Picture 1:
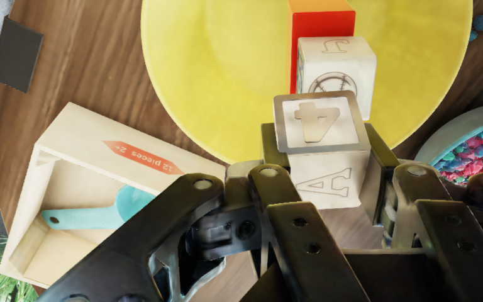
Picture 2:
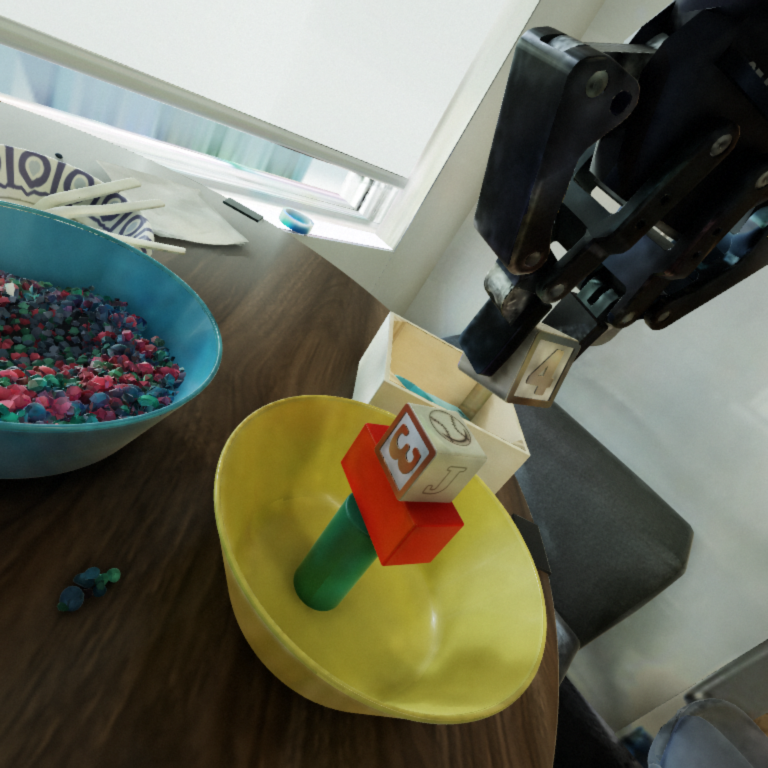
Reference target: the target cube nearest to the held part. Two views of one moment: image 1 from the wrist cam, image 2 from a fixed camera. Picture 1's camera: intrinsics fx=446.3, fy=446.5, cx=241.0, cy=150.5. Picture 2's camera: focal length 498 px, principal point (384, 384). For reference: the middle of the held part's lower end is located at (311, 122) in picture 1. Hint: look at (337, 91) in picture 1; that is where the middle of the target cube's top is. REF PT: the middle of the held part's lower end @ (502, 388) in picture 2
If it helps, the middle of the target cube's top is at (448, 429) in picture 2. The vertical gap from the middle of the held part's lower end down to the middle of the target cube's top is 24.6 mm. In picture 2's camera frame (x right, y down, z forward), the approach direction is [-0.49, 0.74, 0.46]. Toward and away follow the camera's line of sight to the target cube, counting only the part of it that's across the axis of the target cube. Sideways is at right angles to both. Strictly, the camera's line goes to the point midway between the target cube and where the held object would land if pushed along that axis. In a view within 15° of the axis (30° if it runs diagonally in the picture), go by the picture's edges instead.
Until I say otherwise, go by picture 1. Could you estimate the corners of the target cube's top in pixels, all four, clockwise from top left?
(303, 58), (378, 57), (369, 121), (300, 122)

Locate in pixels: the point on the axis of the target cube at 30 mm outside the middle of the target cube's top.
(350, 124)

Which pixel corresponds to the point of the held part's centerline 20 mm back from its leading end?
(319, 160)

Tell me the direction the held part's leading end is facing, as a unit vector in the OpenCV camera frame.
[-0.02, -0.71, 0.70]

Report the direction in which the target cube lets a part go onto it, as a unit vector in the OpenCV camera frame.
[0.03, -0.52, 0.85]

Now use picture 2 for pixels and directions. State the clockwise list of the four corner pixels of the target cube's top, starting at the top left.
(406, 400), (457, 410), (490, 458), (437, 452)

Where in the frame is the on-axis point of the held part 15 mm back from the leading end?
(517, 356)

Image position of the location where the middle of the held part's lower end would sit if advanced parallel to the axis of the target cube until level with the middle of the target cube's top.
(468, 429)

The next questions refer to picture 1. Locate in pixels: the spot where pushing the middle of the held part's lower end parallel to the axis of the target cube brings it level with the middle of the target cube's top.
(305, 96)

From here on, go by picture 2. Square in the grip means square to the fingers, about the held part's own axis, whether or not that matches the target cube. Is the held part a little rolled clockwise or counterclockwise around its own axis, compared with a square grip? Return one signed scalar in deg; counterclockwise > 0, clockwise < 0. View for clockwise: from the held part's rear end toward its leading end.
6

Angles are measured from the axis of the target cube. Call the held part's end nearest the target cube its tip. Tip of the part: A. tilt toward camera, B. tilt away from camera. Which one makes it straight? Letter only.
B

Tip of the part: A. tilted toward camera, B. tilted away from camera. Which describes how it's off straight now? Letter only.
A

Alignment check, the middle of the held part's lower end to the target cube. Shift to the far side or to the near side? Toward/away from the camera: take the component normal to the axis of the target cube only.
Near side

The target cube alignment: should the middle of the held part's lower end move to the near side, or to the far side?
Near side

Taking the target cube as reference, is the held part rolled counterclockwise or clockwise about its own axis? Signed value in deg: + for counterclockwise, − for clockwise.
3

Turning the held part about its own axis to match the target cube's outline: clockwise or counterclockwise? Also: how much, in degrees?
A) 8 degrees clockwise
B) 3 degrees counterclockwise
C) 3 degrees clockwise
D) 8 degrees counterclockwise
C
